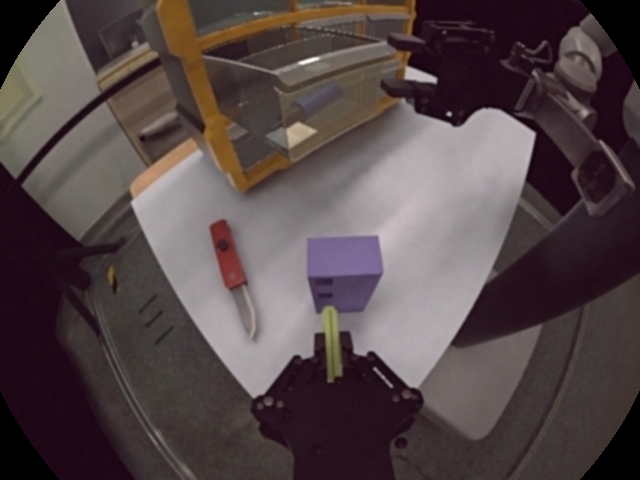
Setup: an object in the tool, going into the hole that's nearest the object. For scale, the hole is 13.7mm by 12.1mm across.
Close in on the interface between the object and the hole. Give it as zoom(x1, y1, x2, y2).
zoom(280, 270, 380, 370)
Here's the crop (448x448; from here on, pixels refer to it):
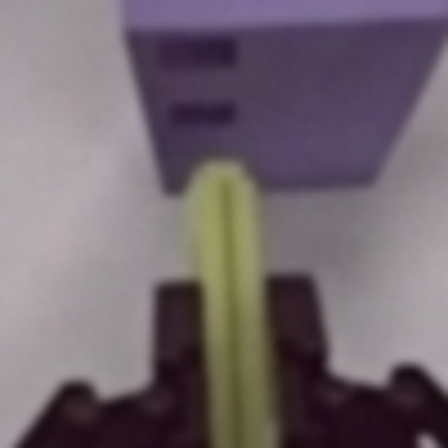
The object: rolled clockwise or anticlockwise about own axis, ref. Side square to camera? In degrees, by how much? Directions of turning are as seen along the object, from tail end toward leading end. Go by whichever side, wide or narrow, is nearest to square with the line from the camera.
Hard to tell from this view: somewhere between 18° clockwise and 12° anticlockwise. I'd look again from closer, or from another side.
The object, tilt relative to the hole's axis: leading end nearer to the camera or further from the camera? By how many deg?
1° nearer
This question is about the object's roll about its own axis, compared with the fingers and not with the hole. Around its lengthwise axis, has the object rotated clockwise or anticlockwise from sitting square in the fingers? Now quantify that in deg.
Can't tell exactly from this view: somewhere between 15° clockwise and 15° anticlockwise. I'd look again from closer, or from another side.
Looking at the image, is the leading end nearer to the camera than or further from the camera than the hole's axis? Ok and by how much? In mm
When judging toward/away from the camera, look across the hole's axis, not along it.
Can't tell exactly from this view: probably between 9.0 mm nearer and 3.0 mm further. A closer look or another angle would help.
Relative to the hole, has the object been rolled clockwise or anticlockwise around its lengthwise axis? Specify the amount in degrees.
Unclear from this view: probably between 24° clockwise and 6° anticlockwise. A closer look or another angle would help.
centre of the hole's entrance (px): [200, 114]
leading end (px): [217, 168]
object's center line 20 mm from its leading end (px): [223, 283]
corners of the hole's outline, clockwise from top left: [163, 104], [235, 101], [235, 124], [168, 126]
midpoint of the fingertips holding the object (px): [233, 296]
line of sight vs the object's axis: 77°
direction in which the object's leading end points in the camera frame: [-0.04, -0.88, 0.48]
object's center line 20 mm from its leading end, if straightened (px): [221, 282]
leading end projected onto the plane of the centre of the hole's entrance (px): [215, 113]
